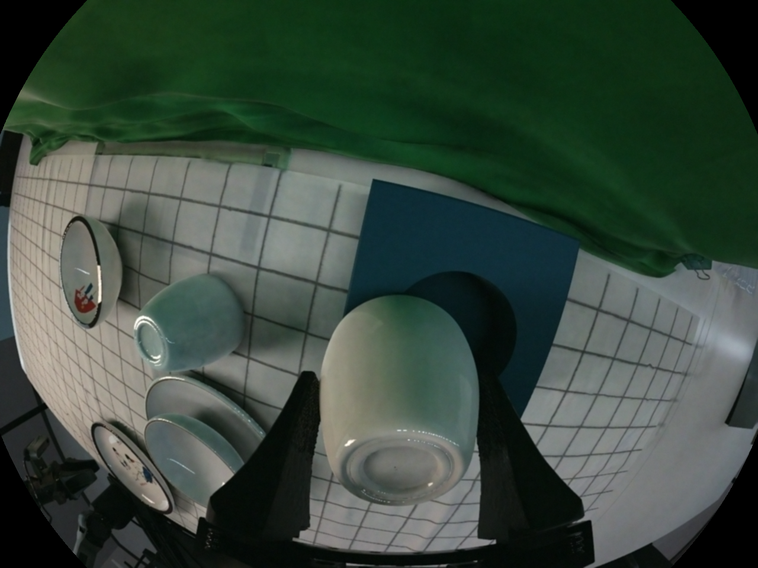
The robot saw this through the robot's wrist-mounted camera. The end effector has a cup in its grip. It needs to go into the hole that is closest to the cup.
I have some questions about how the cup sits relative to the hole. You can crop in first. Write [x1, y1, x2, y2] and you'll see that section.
[190, 188, 570, 568]
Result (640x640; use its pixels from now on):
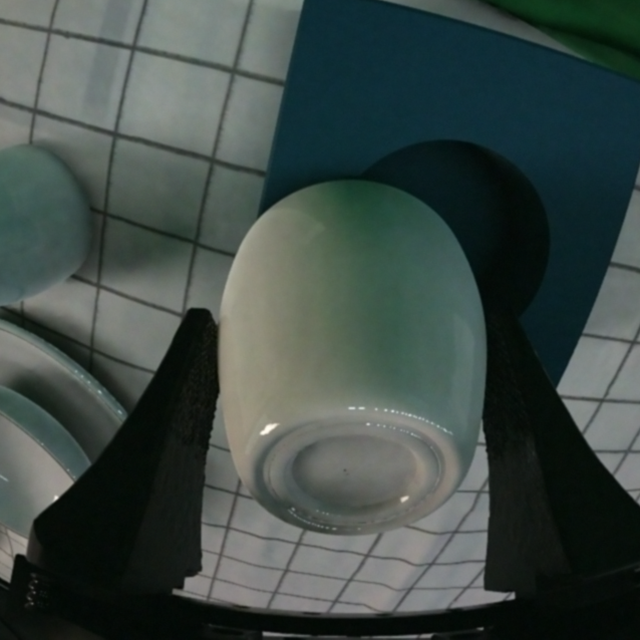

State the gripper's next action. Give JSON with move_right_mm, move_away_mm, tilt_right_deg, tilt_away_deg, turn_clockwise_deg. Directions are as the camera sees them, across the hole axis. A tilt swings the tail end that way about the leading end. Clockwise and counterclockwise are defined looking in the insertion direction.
{"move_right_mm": 31.2, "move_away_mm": -1.6, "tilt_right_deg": 1, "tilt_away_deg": -4, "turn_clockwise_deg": 0}
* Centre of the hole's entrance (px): x=440, y=259
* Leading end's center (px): x=348, y=293
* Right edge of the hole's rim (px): x=548, y=225
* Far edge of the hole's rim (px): x=460, y=355
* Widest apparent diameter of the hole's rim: 234 px
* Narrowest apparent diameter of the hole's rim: 212 px
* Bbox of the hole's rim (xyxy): [322, 139, 549, 359]
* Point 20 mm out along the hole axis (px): x=453, y=284
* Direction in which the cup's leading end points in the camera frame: [0.04, -0.22, 0.97]
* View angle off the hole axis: 24°
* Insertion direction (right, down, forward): [0.05, -0.15, 0.99]
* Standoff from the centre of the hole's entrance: 2.9 mm
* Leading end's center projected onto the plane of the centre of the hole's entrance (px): x=348, y=289
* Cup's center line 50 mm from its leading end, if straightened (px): x=349, y=384
